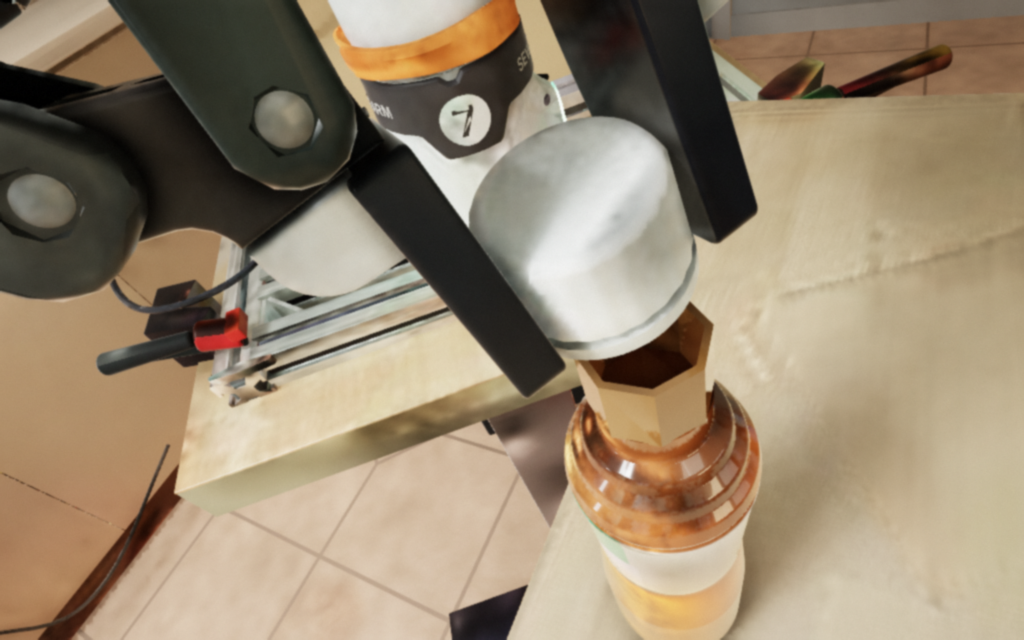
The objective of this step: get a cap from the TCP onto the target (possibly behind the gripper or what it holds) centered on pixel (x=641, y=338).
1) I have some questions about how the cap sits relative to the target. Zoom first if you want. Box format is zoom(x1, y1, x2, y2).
zoom(400, 140, 830, 570)
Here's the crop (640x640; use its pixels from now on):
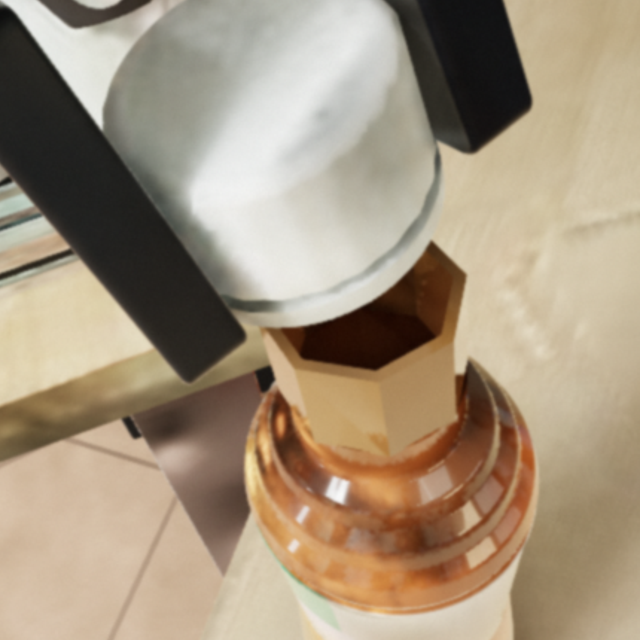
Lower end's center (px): [298, 203]
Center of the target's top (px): [359, 295]
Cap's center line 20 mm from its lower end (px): [236, 70]
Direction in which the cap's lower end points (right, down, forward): [0.39, 0.52, 0.77]
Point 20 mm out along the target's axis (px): [338, 169]
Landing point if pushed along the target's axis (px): [317, 294]
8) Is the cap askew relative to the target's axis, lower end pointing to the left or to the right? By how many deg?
Right, 7 deg
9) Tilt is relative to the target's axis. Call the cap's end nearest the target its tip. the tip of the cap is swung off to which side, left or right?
right
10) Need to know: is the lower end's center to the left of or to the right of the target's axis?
Left
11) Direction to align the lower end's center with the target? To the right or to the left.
Right
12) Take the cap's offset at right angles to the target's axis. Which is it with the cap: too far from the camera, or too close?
Too far from the camera, 1.1 mm.
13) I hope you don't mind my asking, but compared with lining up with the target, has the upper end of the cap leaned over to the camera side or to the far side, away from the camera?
Camera side
